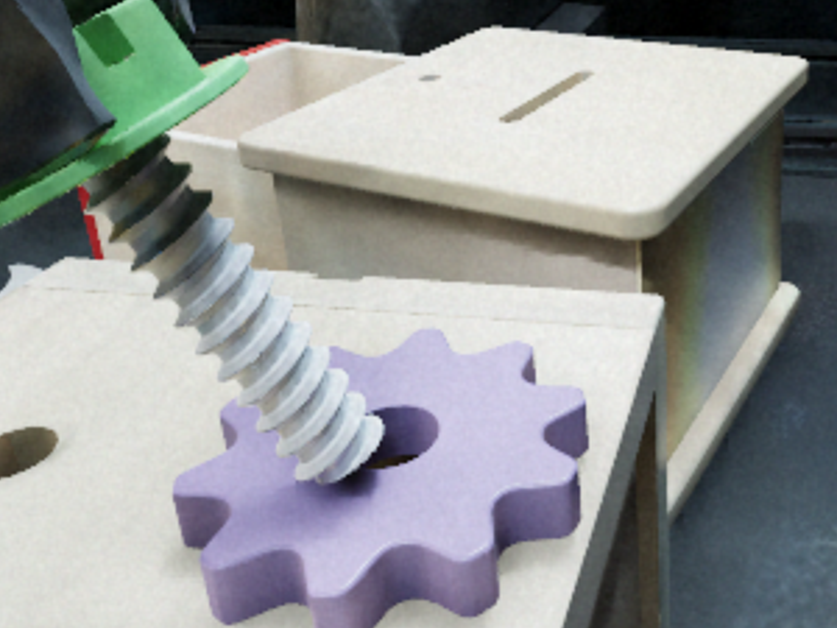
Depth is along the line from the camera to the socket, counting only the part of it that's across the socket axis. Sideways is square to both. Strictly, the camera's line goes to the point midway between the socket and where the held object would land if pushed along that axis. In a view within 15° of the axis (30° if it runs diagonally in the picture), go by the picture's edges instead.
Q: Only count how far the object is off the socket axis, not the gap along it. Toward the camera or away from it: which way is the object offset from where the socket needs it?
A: Toward
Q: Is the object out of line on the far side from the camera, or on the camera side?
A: On the camera side, 6 mm.
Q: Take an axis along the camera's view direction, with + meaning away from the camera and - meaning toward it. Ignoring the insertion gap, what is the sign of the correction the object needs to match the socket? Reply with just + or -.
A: +
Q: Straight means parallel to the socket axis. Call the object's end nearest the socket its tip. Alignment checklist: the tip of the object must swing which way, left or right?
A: left
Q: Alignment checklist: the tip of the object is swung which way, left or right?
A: right
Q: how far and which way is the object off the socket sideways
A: 5 mm left
